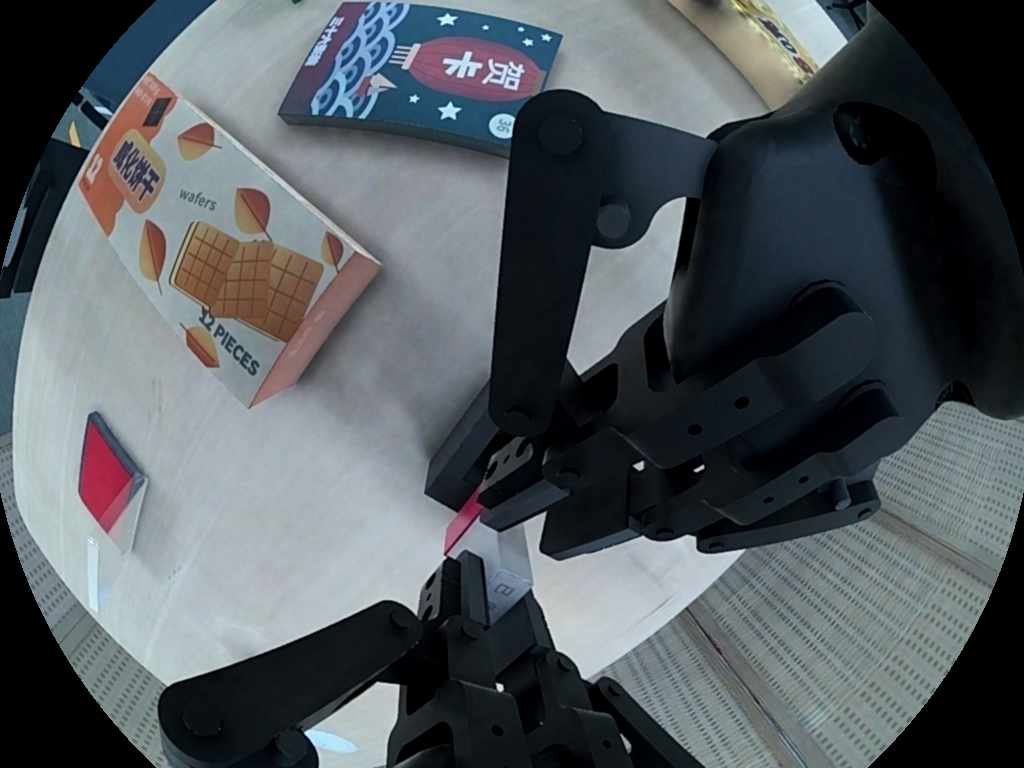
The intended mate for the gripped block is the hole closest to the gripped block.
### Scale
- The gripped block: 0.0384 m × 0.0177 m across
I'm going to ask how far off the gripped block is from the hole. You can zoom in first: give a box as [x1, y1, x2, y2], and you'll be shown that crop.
[320, 280, 650, 610]
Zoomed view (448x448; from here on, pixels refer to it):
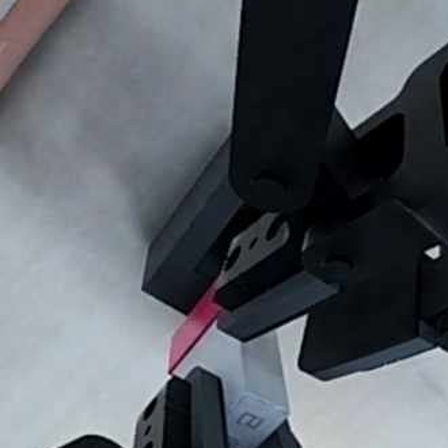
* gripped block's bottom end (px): (220, 313)
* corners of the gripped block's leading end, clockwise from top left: (231, 260), (273, 286), (210, 359), (170, 337)
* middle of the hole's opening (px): (251, 240)
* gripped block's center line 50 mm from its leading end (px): (225, 405)

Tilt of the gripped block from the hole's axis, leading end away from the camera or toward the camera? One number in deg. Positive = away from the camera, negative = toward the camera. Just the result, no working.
+1

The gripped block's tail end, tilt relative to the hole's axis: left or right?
left
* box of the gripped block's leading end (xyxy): [170, 260, 273, 359]

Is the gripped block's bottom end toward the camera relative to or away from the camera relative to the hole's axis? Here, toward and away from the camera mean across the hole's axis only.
away

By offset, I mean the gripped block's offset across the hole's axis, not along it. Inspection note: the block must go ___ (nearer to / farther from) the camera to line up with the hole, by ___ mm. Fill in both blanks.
Nearer to, 23.2 mm

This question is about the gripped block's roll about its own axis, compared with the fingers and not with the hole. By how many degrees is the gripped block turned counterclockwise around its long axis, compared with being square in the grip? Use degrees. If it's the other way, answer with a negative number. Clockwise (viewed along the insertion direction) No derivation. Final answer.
0
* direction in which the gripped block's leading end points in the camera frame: [-0.10, -0.18, 0.98]
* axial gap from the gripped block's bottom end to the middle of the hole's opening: 5.1 mm
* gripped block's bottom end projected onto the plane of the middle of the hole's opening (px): (219, 305)
